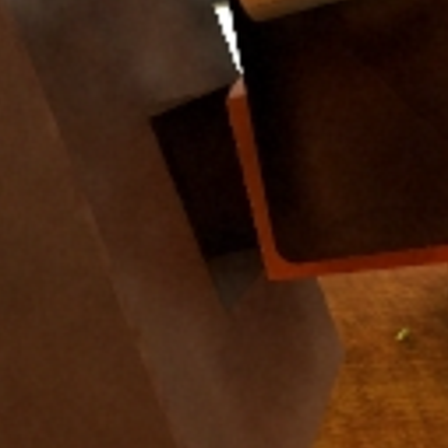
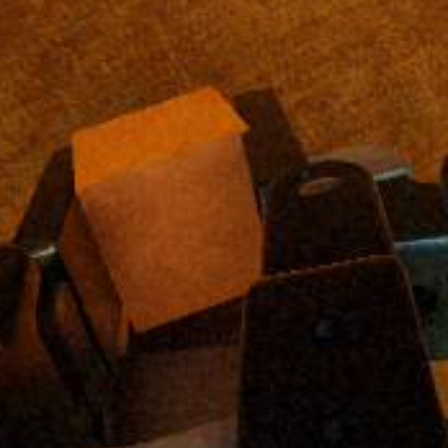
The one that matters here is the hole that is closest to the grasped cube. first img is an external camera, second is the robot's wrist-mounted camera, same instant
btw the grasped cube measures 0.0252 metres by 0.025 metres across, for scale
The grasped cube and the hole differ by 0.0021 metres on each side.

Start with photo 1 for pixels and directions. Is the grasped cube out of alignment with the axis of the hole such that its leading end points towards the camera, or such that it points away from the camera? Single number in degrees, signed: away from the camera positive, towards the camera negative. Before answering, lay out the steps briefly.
If it were straight, the grasped cube would be seen about 68° from end-on
It's seen about 82° from end-on
Its tail end leans 82 - 68 = 14° away from the camera, so its leading end points towards the camera
=> -14

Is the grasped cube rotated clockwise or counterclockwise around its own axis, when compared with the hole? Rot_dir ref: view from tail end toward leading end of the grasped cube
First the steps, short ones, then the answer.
Across its leading end, its midline runs from (237, 78) to (273, 237)
Matched to the hole, that would run from (239, 76) to (272, 243)
So it's rolled about 10° counterclockwise
=> counterclockwise

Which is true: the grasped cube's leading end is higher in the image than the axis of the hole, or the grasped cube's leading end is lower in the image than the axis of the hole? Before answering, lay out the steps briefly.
Leading end at (256, 161), hole at (227, 183)
Gap along the axis ≈ 5.8 mm
Pushed straight in, it lands at (222, 173)
Its miss has a component of 11.9 px up in the image
Scale that way ≈ 6.55 px/mm
Offset = 11.9 / 6.55 = 1.8 mm
=> higher

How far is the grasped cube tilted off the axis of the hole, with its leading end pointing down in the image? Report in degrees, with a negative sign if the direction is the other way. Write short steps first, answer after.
Leading end at (256, 161)
10 mm back along its center line: (327, 149)
If it were straight, that would be at (322, 140)
The difference has a component of 10.2 px down in the image
At about 7.24 px/mm, that's 10.2 / 7.24 = 1.4 mm
Its tail end leans asin(1.4 / 10) = 8° that way, so its leading end points up in the image
=> -8

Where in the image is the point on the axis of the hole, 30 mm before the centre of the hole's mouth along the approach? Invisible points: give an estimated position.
(441, 117)

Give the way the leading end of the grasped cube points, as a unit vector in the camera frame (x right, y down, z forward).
[-0.93, 0.16, 0.33]

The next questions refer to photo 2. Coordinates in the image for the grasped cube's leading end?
(198, 267)

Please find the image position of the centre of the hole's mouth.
(198, 286)

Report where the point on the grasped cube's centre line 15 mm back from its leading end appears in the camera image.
(170, 189)

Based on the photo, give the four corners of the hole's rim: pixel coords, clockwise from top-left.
(118, 240), (271, 227), (294, 339), (111, 355)

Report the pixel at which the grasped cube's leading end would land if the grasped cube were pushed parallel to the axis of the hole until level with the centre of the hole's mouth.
(200, 293)
